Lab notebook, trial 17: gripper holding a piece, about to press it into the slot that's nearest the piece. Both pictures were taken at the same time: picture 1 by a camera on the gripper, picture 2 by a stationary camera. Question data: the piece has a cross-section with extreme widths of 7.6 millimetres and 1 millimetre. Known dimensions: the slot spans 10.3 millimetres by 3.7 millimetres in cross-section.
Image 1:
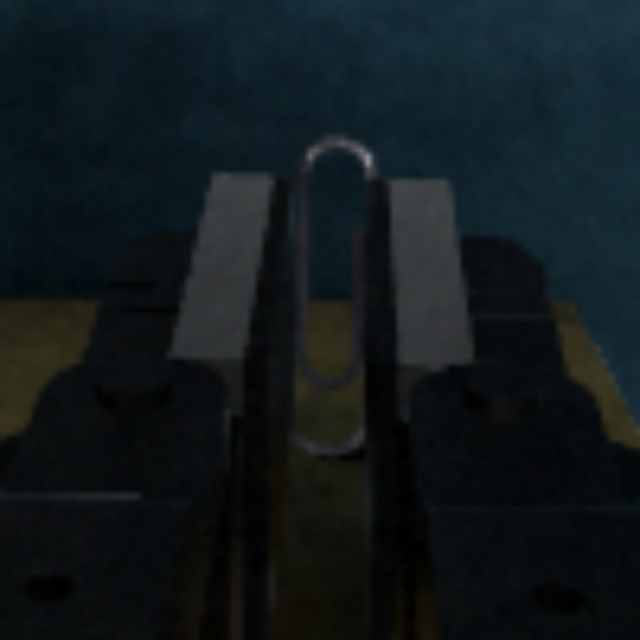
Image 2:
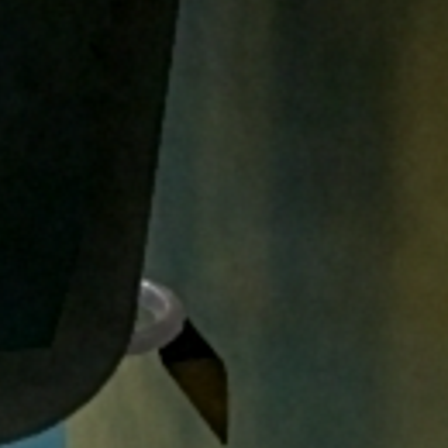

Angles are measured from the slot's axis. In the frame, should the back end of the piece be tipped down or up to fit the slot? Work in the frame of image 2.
down
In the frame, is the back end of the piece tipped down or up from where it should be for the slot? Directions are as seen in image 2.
up
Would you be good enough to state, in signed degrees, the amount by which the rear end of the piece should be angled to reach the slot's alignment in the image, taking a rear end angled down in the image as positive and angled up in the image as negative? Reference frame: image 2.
+5.8°
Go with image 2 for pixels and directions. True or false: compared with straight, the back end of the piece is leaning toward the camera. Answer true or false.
true
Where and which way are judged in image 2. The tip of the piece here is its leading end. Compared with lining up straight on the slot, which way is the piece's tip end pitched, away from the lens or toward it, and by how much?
Away from the lens, 3.8°
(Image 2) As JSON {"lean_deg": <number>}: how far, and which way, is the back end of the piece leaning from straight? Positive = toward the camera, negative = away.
{"lean_deg": 3.8}
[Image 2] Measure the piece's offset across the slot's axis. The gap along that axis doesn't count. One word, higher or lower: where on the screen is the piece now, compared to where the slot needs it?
higher
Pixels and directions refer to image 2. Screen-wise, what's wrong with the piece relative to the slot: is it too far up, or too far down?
It's too far up on the screen.
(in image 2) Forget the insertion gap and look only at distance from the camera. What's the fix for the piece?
Move it away from the camera.
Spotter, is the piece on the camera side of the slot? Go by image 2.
Yes
